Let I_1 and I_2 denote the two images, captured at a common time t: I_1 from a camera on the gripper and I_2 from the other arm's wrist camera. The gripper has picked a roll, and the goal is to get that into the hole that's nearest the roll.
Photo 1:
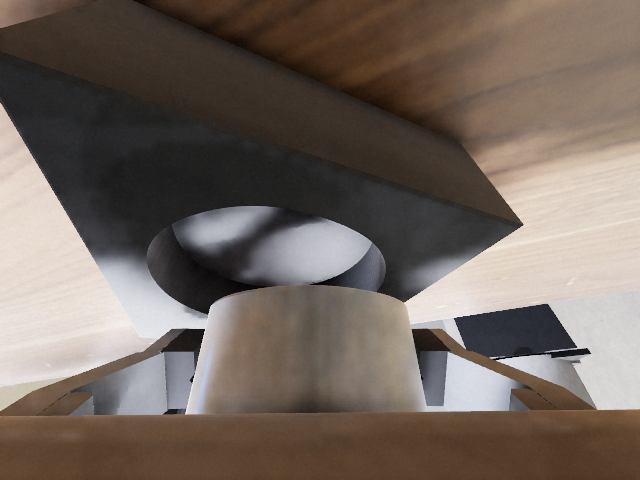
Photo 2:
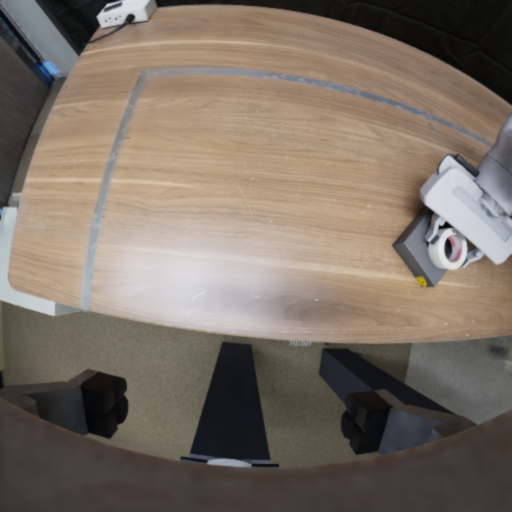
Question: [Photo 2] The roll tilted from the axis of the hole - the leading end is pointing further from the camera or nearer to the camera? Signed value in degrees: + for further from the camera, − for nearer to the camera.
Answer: 5
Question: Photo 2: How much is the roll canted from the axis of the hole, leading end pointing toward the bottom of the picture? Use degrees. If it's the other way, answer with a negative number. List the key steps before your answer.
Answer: Leading end at (443,249)
20 mm back along its center line: (450,249)
If it were straight, that would be at (450,247)
The difference has a component of 1.1 px toward the bottom of the picture
At about 0.62 px/mm, that's 1.1 / 0.62 = 1.8 mm
Its back end leans asin(1.8 / 20) = 5° that way, so its leading end points toward the top of the picture
So: -5
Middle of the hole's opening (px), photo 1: (274,286)
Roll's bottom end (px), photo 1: (309,317)
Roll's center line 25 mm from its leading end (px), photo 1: (309,401)
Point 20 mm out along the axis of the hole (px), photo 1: (268,354)
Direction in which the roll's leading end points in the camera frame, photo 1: [-0.02, -0.85, 0.52]
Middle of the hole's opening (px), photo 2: (439,238)
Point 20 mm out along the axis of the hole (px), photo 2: (447,236)
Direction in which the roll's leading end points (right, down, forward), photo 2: [0.02, -0.02, 1.00]
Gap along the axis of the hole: 4.3 mm
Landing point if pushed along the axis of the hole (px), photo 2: (441,249)
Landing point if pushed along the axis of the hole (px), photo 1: (309,306)
